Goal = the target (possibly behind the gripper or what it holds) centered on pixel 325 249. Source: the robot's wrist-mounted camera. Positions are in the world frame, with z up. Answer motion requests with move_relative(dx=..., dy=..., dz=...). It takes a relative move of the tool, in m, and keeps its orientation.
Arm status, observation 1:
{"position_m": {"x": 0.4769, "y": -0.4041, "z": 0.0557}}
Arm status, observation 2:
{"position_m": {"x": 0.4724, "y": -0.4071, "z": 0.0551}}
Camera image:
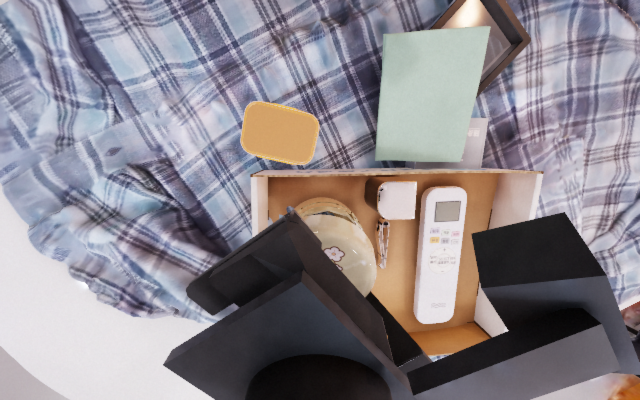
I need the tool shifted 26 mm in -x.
move_relative(dx=-0.0260, dy=0.0000, dz=0.0000)
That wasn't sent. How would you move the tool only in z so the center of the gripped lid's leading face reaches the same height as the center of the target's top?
move_relative(dx=0.0000, dy=0.0000, dz=-0.0189)
